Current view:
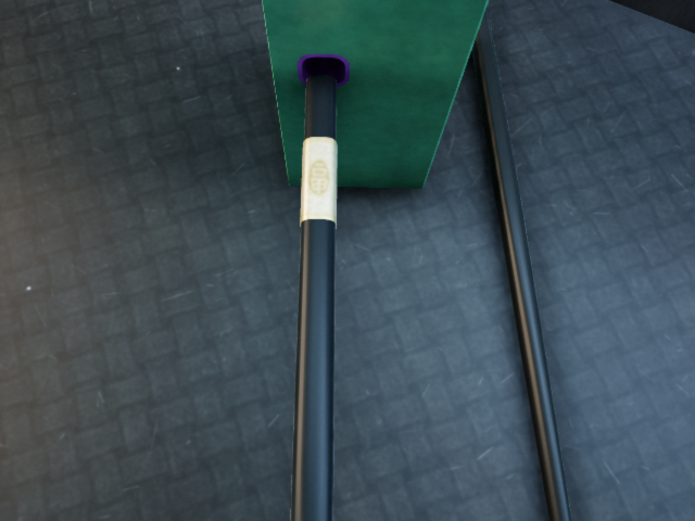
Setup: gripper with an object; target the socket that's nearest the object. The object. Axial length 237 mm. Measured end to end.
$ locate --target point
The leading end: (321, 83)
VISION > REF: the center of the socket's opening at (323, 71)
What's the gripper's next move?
Tilt the object's rear end 3° further from the camera, pivoting on its leading end. Move the object 3.3 mm nearer to the camera. Then guide it straight in.
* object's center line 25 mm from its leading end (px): (319, 176)
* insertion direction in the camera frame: [0.01, -0.95, 0.32]
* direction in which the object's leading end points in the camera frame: [0.00, -0.93, 0.37]
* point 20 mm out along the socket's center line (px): (321, 148)
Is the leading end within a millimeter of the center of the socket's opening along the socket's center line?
yes
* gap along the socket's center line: 0.8 mm
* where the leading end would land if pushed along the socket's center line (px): (321, 80)
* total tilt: 3°
